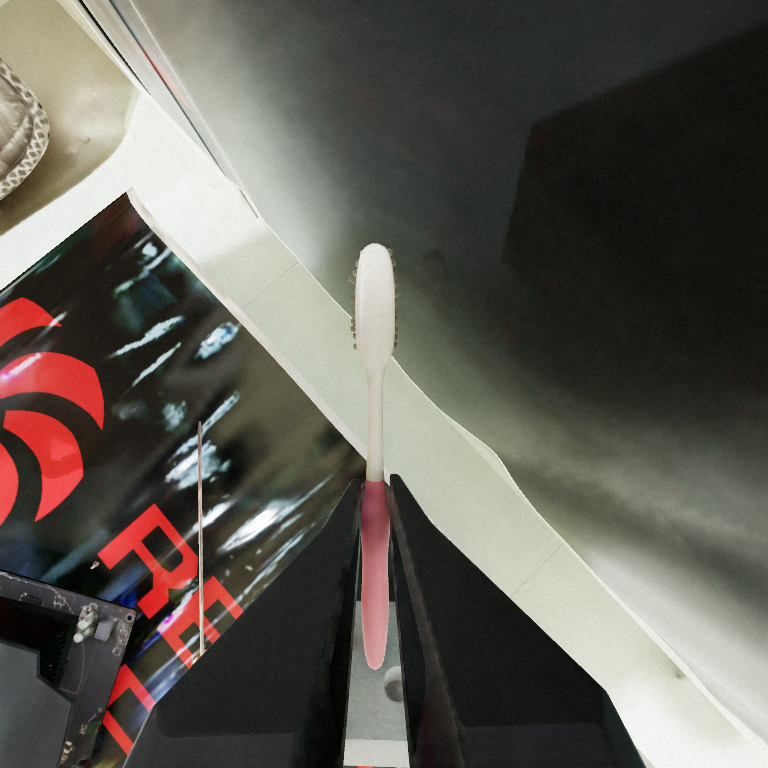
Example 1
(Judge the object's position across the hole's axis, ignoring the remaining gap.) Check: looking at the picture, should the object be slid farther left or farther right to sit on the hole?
Farther right
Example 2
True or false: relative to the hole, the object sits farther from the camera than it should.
True
